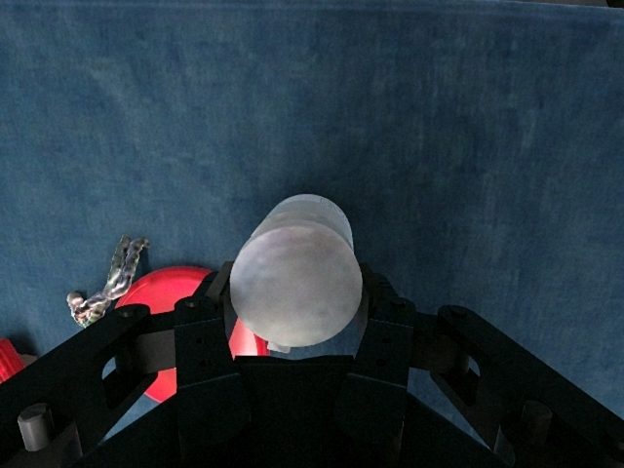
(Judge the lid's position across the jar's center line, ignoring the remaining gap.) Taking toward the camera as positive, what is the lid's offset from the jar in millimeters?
-3.6 mm
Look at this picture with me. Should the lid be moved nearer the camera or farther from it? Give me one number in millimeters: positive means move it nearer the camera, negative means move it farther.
+3.6 mm
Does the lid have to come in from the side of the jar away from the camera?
Yes
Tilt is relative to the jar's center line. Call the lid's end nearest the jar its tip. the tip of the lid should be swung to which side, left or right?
right
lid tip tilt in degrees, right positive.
-6
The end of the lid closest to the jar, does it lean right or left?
It leans left.
